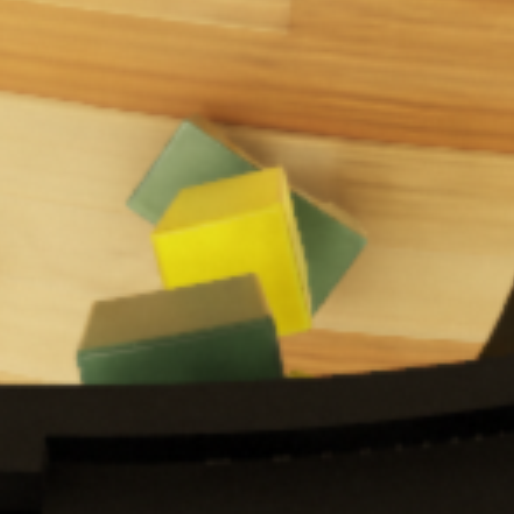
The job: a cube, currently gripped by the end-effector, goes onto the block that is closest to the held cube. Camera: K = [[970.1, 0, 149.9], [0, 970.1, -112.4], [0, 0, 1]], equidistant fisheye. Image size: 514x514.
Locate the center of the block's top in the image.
(230, 282)
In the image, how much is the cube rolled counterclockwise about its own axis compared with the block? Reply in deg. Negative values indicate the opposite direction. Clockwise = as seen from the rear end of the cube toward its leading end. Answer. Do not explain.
-3
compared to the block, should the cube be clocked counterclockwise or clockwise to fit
counterclockwise
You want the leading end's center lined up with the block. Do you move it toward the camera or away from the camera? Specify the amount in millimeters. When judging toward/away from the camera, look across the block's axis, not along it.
toward, 6.8 mm
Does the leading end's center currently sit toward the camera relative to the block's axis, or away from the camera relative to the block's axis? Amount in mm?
away, 6.8 mm
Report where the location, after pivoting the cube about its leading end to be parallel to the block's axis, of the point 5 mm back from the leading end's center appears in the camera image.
(186, 372)
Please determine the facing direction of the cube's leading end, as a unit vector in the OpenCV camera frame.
[0.02, 0.16, 0.99]
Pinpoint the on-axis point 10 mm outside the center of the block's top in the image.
(228, 295)
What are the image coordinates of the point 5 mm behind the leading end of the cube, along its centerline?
(189, 372)
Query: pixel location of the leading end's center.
(189, 362)
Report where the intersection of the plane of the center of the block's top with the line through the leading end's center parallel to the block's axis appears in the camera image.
(206, 308)
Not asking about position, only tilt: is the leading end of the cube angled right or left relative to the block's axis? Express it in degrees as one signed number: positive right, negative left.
-6
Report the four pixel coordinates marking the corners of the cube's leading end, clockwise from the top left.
(89, 300), (257, 269), (286, 419), (122, 449)
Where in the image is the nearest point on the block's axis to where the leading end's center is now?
(219, 333)
